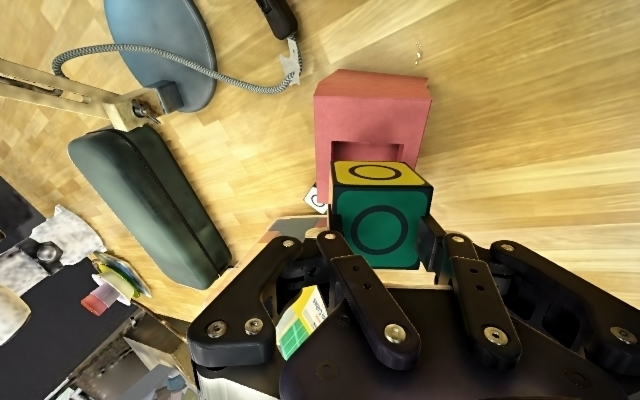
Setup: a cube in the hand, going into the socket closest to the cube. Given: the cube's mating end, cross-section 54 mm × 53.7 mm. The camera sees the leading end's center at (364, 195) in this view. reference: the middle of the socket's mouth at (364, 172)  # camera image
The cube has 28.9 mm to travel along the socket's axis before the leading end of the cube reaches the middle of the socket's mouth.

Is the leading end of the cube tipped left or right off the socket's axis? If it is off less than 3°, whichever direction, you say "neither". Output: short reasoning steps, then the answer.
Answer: Leading end at (364, 195)
50 mm back along its center line: (377, 227)
If it were straight, that would be at (364, 248)
The difference has a component of 12.6 px right
At about 1.72 px/mm, that's 12.6 / 1.72 = 7.3 mm
Its tail end leans asin(7.3 / 50) = 8° that way, so its leading end points left
=> Left
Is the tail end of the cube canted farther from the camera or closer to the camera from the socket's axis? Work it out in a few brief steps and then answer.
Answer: Leading end at (364, 195)
50 mm back along its center line: (377, 227)
If it were straight, that would be at (364, 248)
The difference has a component of 17.7 px closer to the camera
At about 1.14 px/mm, that's 17.7 / 1.14 = 15.5 mm
Its tail end leans asin(15.5 / 50) = 18° that way, so its leading end points farther from the camera
=> Closer
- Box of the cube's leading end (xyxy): [327, 160, 405, 228]
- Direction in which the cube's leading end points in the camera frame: [0.01, -0.37, 0.93]
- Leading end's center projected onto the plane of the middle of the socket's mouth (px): (365, 173)
